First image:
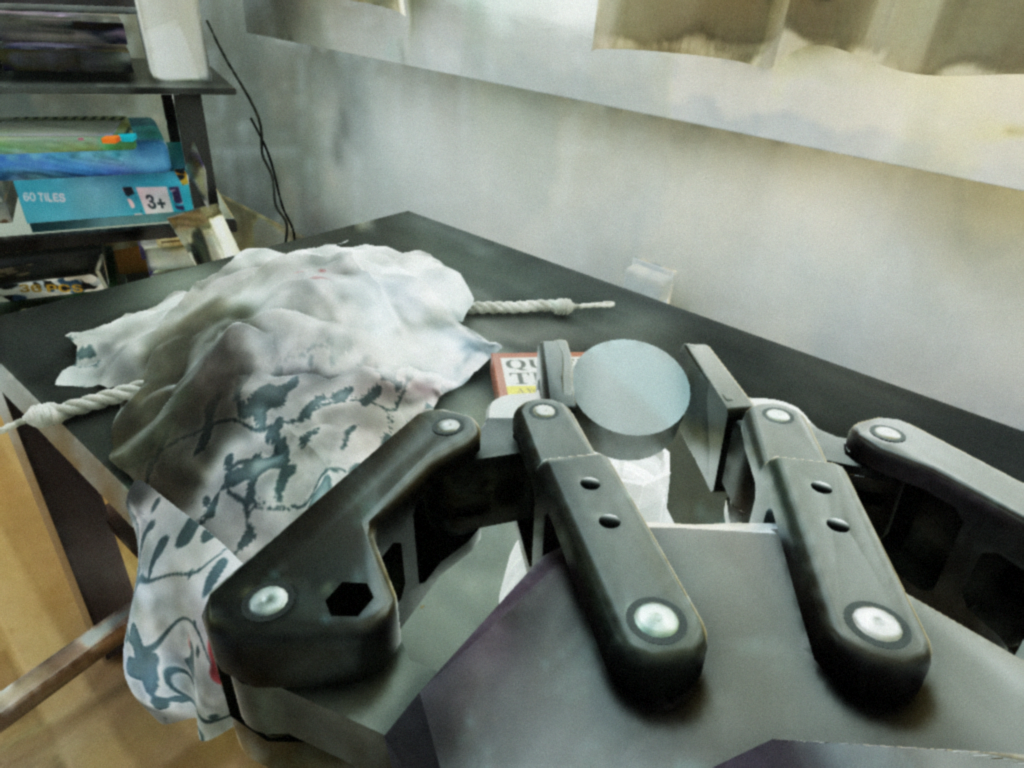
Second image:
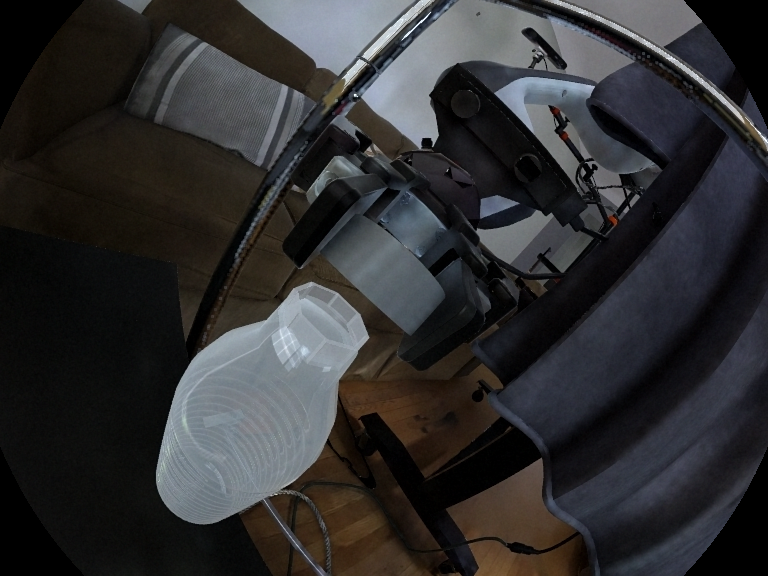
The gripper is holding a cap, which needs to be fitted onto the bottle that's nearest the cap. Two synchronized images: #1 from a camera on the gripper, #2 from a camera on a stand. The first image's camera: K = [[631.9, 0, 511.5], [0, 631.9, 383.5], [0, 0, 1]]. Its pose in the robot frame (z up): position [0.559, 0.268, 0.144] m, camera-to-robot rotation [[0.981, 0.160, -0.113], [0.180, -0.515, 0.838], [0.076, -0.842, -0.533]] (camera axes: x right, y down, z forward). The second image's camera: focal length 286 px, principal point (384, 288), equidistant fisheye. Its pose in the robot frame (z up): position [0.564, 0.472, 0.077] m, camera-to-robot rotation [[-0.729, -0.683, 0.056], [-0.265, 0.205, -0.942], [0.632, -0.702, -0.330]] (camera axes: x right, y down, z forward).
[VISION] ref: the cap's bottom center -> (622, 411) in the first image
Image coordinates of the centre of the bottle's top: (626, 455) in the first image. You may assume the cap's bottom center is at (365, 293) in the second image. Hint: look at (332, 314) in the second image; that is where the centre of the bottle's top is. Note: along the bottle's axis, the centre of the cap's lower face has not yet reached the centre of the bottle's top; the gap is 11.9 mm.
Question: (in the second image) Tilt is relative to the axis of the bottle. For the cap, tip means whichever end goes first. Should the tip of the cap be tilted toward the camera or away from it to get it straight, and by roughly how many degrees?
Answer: Away from the camera, 22°
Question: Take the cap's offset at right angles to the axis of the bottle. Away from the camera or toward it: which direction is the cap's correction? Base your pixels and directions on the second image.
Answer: Away from the camera.
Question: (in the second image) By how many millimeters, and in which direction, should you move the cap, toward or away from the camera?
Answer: 3.0 mm away from the camera
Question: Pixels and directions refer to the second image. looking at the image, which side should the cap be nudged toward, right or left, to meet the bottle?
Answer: left
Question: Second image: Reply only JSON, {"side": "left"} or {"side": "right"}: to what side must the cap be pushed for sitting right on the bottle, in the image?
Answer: {"side": "left"}
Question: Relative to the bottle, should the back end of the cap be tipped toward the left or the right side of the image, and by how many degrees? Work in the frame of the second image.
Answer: Toward the left side, 2 degrees
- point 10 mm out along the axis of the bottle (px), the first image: (633, 425)
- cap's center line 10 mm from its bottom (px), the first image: (628, 389)
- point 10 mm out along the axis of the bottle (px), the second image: (354, 287)
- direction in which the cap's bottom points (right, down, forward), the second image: [-0.68, 0.73, -0.04]
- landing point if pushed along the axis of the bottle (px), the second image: (337, 325)
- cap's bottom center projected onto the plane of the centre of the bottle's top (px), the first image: (615, 447)
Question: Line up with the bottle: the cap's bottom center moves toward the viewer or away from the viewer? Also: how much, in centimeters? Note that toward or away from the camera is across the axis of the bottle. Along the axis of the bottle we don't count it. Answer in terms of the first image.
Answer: toward, 0.24 cm
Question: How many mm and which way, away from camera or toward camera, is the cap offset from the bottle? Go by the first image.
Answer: 2.4 mm away from the camera.
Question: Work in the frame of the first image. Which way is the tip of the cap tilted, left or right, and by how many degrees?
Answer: Left, 3 degrees
